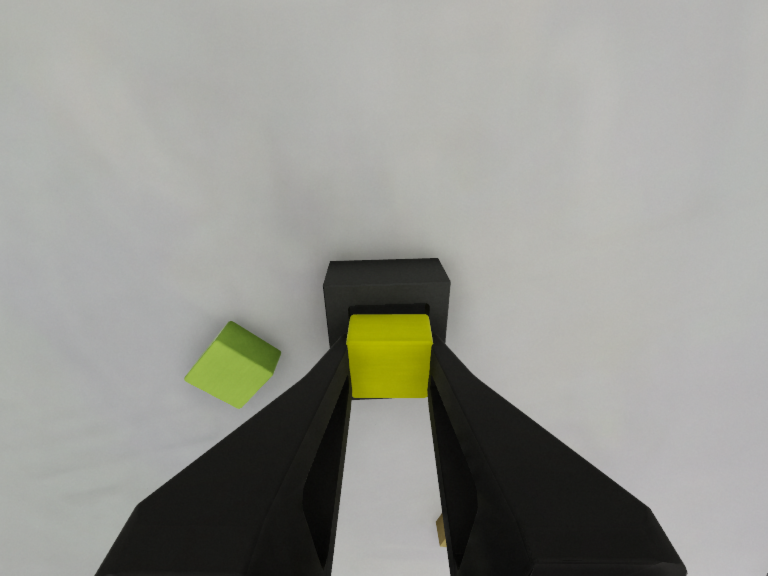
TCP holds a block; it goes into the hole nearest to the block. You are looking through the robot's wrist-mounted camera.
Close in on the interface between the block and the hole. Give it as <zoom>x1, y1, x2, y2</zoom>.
<zoom>330, 270, 490, 430</zoom>
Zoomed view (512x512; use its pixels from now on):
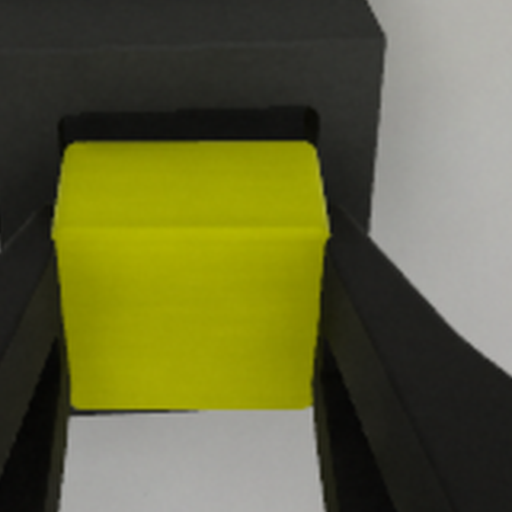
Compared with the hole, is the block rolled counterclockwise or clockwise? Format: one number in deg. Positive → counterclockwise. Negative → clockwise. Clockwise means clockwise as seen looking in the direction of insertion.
0
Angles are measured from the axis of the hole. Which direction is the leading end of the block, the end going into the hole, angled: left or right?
right
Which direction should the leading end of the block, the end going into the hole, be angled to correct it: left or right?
left
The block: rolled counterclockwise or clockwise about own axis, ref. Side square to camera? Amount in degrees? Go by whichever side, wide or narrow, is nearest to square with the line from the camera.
0 degrees
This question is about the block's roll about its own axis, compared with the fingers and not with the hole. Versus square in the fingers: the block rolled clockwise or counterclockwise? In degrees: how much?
0 degrees
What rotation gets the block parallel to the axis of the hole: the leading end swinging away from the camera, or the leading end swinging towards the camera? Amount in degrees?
7 degrees away
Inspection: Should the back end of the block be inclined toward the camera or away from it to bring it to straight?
The back end should be inclined 7° toward the camera.
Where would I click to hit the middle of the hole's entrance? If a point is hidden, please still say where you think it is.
(189, 219)
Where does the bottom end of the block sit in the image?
(190, 231)
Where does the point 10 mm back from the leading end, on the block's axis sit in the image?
(190, 294)
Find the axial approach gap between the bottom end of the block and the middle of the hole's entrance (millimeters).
2.5
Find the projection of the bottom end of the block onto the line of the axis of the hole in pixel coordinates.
(191, 231)
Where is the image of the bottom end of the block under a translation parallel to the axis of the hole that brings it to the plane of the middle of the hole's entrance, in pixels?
(189, 218)
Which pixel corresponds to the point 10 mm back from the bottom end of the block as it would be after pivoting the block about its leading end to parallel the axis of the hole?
(195, 285)
